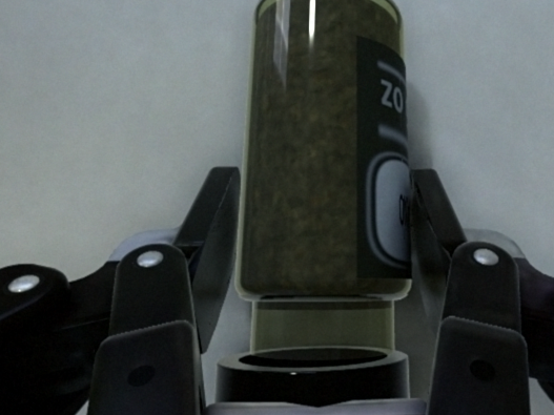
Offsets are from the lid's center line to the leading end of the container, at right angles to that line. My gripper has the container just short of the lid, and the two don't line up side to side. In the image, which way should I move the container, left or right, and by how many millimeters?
Left, 2 mm
